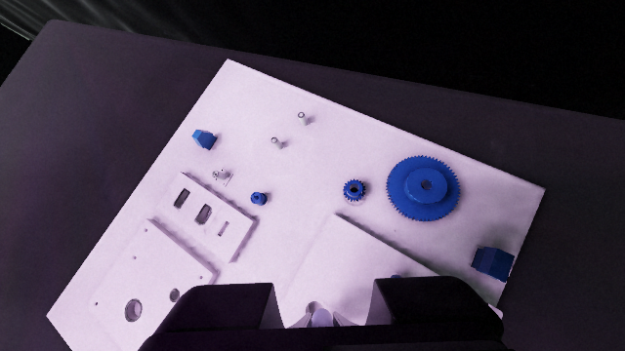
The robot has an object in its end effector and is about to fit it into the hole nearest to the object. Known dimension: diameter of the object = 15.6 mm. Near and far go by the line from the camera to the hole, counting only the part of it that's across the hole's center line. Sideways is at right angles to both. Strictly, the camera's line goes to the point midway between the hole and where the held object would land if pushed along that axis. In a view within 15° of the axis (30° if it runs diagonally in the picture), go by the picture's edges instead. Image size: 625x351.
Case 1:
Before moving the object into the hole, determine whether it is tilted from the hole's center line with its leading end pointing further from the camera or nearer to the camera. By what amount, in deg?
11.1° further
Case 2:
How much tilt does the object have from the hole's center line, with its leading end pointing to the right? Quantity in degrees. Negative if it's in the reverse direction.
-5.0
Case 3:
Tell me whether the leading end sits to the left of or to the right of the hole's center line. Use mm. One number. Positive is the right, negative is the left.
7.3
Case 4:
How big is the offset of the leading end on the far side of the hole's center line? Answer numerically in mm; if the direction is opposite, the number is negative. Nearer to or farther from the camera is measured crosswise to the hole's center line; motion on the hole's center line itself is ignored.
-7.2
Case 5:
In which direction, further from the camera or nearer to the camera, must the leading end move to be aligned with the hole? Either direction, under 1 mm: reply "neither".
Further
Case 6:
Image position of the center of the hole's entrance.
(315, 312)
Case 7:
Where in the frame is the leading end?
(322, 320)
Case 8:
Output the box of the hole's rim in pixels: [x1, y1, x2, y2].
[305, 301, 324, 323]
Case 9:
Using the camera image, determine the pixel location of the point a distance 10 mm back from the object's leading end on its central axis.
(322, 324)
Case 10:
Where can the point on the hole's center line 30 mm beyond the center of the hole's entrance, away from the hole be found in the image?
(308, 328)
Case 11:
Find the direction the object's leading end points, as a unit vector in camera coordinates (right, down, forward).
[0.03, 0.38, 0.92]
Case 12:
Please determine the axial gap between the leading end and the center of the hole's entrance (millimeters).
24.2
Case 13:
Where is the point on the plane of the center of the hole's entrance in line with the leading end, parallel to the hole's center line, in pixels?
(326, 308)
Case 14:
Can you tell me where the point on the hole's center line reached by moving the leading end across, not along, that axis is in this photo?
(309, 325)
